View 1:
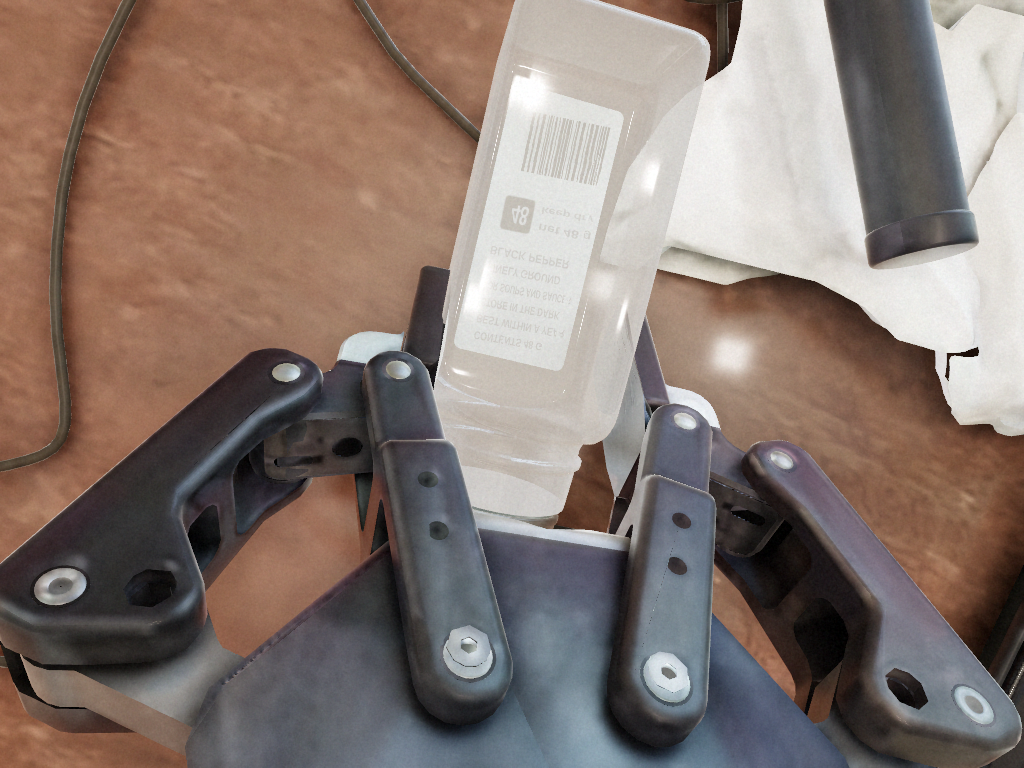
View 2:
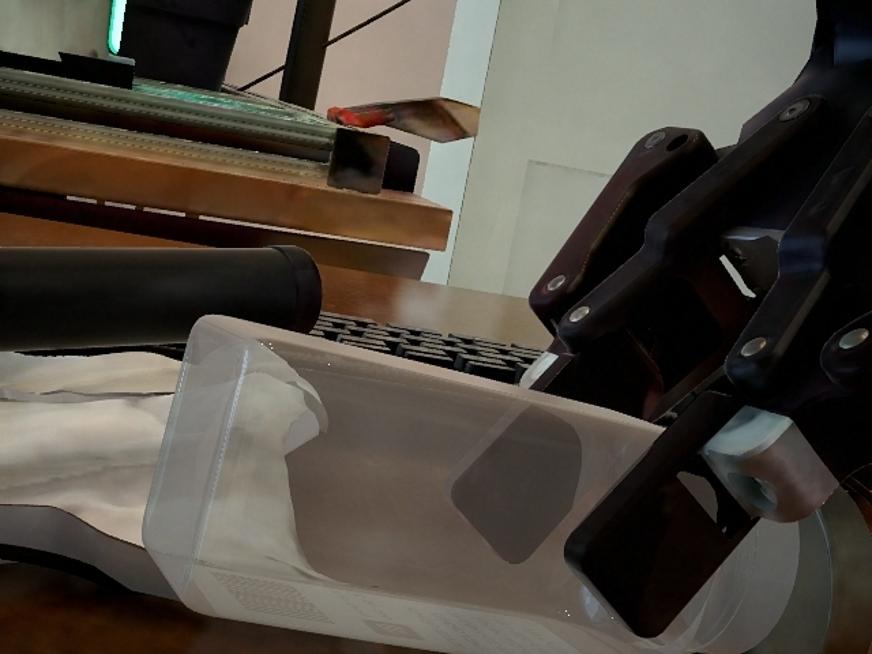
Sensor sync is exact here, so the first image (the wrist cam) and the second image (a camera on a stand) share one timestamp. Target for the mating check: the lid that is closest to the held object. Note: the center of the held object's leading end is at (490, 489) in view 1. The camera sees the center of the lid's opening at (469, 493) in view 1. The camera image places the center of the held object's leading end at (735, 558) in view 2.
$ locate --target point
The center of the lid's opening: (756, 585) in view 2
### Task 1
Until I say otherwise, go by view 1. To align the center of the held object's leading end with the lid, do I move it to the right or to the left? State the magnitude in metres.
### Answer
Left, 0.0048 m
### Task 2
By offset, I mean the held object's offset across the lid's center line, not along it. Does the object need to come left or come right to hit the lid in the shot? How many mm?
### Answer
Left, 4.8 mm
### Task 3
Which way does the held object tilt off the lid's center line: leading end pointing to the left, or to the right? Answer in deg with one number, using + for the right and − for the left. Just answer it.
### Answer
0
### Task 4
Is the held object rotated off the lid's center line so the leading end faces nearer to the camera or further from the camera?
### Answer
Further
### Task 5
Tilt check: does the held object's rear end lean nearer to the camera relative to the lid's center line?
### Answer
Yes
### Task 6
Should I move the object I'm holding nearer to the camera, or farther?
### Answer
I should move it farther.
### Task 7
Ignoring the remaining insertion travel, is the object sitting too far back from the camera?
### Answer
No.
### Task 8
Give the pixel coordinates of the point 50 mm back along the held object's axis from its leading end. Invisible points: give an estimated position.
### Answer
(539, 286)
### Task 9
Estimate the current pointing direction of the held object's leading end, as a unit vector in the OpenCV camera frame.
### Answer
[-0.23, 0.97, 0.09]
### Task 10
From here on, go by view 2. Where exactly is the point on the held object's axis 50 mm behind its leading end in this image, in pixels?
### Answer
(502, 511)
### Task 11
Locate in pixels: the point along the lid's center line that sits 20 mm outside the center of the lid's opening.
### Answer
(663, 579)
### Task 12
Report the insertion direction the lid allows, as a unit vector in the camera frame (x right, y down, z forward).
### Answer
[0.92, 0.12, 0.37]
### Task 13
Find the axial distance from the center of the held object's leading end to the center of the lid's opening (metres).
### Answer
0.0025 m
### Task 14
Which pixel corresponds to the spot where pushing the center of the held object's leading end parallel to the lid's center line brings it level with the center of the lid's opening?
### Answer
(747, 559)
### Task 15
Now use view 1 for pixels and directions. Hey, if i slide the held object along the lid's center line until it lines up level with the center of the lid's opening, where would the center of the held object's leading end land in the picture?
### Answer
(487, 499)
